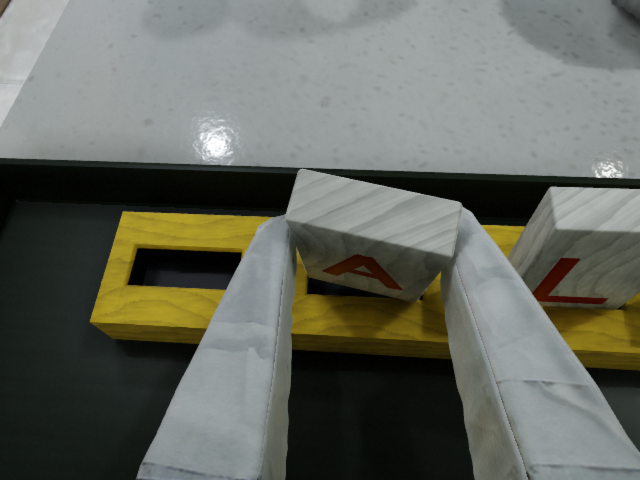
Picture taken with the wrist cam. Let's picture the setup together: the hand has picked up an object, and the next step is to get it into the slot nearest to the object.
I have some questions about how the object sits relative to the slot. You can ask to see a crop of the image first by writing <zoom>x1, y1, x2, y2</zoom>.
<zoom>240, 70, 510, 340</zoom>
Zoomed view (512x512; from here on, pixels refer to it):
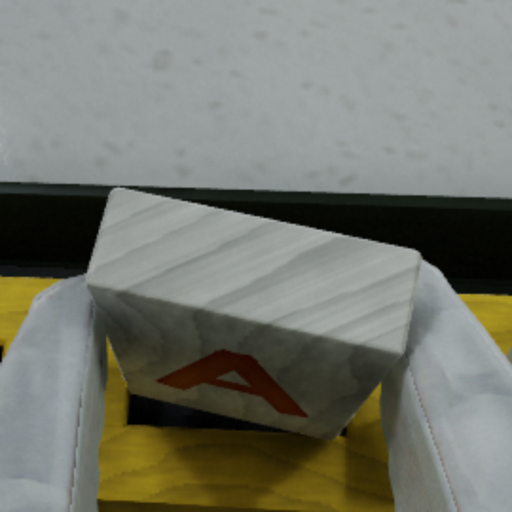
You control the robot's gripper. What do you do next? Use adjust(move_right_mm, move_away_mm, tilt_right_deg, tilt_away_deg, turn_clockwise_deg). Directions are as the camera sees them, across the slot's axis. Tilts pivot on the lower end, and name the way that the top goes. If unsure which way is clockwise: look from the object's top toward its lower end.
adjust(0.0, 0.4, -1, 12, -10)
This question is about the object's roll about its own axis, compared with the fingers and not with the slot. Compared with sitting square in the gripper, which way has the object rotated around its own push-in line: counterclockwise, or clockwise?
It has rotated clockwise, by 14 degrees.
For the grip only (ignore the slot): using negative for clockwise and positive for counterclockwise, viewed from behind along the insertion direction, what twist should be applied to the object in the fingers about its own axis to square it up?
14°
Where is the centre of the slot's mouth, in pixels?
[237, 389]
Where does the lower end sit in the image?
[237, 381]
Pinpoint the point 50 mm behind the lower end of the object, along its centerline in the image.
[250, 285]
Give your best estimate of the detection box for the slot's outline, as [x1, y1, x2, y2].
[123, 346, 349, 436]
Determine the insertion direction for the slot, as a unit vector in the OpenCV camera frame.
[0.06, 0.47, 0.88]
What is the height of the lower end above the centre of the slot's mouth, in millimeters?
4 mm
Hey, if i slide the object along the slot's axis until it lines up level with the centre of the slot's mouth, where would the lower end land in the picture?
[237, 392]
